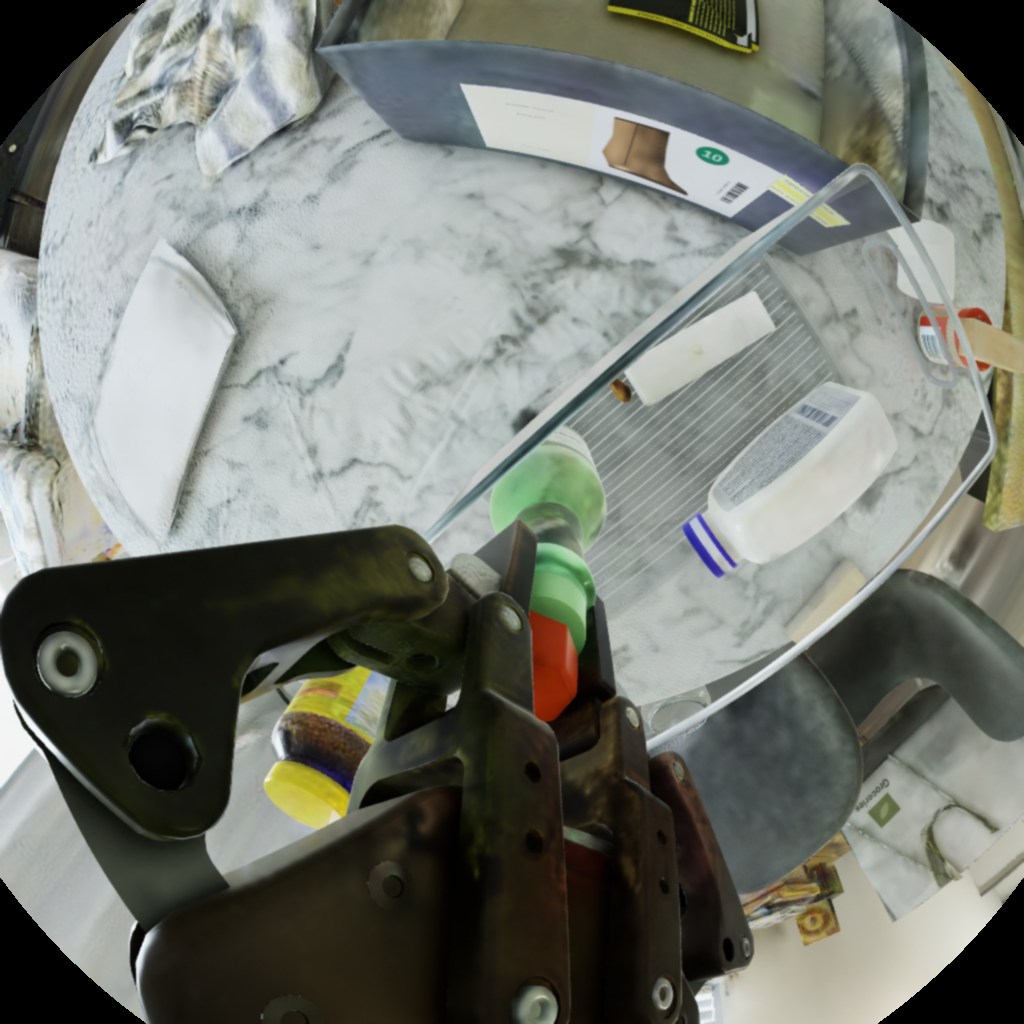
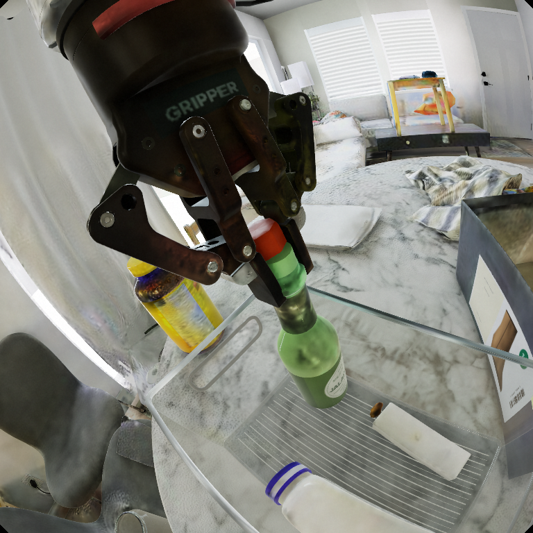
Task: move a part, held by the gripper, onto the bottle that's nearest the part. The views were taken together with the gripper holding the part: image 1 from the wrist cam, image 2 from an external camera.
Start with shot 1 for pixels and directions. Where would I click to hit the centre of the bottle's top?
(538, 637)
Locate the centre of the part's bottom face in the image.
(524, 651)
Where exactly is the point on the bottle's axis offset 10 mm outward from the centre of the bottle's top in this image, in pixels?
(536, 664)
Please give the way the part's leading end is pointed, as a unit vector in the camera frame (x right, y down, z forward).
[0.11, -0.43, 0.89]
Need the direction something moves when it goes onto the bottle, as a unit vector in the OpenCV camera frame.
[0.10, -0.34, 0.94]
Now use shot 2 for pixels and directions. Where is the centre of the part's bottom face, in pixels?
(266, 248)
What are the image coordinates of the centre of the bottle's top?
(272, 252)
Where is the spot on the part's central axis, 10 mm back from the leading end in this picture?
(258, 234)
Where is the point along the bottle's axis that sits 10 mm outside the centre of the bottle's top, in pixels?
(266, 237)
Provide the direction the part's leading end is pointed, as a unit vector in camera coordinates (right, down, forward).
[0.42, 0.74, 0.53]
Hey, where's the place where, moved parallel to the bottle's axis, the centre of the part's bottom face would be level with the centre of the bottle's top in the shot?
(267, 250)
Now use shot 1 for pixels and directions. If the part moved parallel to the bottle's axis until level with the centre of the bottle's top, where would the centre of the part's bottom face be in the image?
(525, 647)
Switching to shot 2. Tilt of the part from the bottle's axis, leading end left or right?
right
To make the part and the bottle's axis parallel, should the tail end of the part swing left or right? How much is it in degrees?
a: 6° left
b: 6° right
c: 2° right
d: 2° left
b
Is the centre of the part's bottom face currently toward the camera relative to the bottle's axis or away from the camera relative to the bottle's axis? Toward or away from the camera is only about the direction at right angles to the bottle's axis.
away
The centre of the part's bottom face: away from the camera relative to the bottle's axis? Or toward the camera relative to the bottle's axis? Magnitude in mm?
away, 3.4 mm
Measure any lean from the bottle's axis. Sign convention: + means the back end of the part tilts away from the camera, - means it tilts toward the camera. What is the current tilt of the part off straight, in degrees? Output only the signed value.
+2
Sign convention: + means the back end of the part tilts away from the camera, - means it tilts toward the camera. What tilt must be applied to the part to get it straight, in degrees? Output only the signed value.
-2
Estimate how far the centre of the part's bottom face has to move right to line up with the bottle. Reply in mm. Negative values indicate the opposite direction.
2.7
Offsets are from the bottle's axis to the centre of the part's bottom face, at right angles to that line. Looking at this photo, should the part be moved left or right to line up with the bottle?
It should be moved right.
